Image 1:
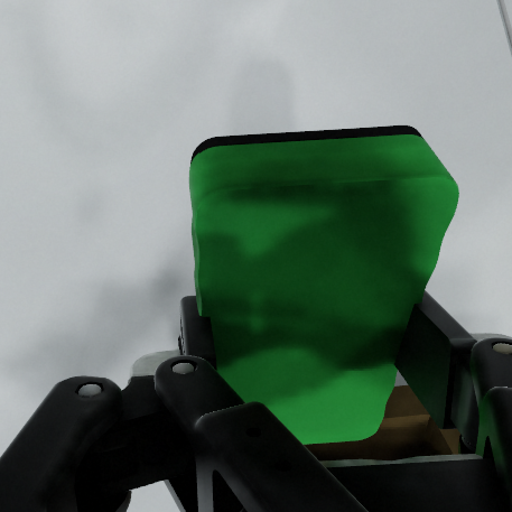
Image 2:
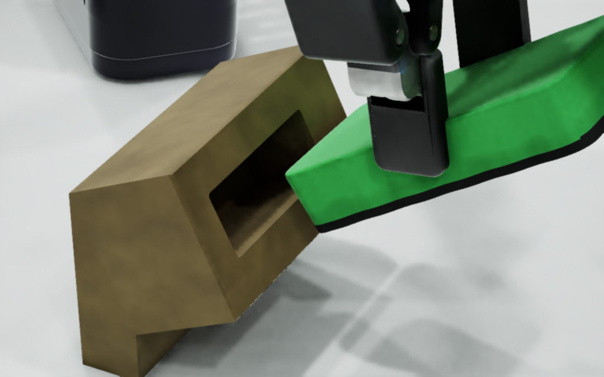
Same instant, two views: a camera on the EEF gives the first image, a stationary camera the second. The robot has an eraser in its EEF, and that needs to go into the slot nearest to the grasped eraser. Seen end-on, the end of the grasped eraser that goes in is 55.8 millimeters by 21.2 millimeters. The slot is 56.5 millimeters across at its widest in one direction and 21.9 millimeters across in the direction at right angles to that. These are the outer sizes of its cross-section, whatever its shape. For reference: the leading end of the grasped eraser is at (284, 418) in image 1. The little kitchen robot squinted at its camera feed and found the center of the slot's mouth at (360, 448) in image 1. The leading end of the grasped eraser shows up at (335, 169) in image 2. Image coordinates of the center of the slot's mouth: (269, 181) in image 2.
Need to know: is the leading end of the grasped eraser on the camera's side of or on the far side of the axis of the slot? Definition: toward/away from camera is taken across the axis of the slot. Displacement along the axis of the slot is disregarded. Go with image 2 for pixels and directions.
far side

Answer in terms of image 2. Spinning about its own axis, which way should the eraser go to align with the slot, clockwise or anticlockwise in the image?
It should go anticlockwise.

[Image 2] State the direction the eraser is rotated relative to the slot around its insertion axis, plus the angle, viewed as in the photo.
clockwise, 1.8°

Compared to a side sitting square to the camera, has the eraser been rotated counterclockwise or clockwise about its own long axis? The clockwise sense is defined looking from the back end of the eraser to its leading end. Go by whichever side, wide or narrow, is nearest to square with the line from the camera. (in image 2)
counterclockwise

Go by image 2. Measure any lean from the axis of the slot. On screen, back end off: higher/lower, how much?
Higher, 7.0°

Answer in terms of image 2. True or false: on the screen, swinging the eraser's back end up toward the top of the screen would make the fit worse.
True

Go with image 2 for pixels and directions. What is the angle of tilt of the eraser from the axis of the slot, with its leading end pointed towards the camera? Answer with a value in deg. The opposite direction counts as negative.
-3.3

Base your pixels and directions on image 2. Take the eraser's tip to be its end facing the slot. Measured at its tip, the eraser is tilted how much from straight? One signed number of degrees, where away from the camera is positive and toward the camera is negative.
+3.3°

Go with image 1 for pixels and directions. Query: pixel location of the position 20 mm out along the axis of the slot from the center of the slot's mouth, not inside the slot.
(367, 407)

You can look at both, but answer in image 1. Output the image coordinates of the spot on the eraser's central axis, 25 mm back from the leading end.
(290, 372)

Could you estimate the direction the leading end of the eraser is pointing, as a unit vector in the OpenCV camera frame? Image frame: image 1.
[0.05, 0.72, 0.70]

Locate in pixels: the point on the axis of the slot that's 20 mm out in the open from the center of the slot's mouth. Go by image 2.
(322, 172)

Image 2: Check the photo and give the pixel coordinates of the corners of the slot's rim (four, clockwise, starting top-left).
(208, 194), (299, 107), (326, 170), (237, 259)

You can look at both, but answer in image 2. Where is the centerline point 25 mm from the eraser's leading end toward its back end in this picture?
(398, 147)

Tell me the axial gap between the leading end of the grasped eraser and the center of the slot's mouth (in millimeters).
7.2

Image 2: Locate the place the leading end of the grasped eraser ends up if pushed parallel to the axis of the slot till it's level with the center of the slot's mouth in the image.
(317, 172)

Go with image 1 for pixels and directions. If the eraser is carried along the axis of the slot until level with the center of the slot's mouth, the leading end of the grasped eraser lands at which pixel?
(283, 432)

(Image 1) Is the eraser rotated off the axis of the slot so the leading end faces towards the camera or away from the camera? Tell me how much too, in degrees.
7.1° away
